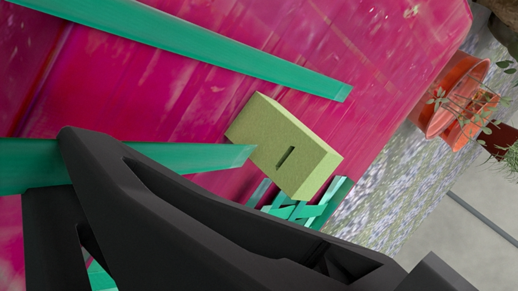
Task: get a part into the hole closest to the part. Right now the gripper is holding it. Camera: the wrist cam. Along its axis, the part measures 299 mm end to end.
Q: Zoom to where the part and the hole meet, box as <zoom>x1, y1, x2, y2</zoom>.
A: <zoom>190, 60, 320, 190</zoom>
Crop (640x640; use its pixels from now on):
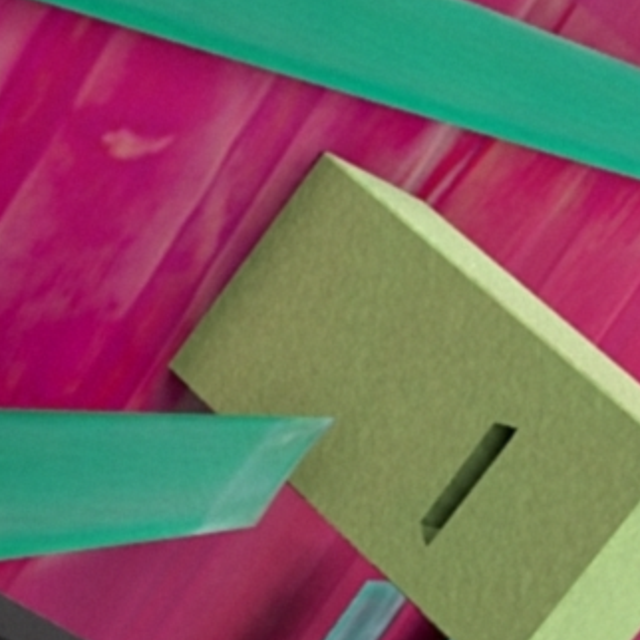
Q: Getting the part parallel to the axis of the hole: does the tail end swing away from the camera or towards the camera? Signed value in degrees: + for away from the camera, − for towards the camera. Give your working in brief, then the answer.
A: If it were straight, the part would be seen about 30° from end-on
It's seen about 17° from end-on
Its tail end leans 30 - 17 = 13° towards the camera, so its leading end points away from the camera
=> 13
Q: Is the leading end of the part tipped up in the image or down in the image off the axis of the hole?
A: Up
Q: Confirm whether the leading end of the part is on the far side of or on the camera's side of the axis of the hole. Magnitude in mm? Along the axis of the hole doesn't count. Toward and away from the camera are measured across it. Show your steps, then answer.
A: Leading end at (294, 470), hole at (464, 480)
Gap along the axis ≈ 18.1 mm
Pushed straight in, it lands at (370, 490)
Its miss has a component of 88.1 px away from the camera
Scale that way ≈ 7.65 px/mm
Offset = 88.1 / 7.65 = 11.5 mm
=> Far side, 11.5 mm
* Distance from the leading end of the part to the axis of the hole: 12.2 mm
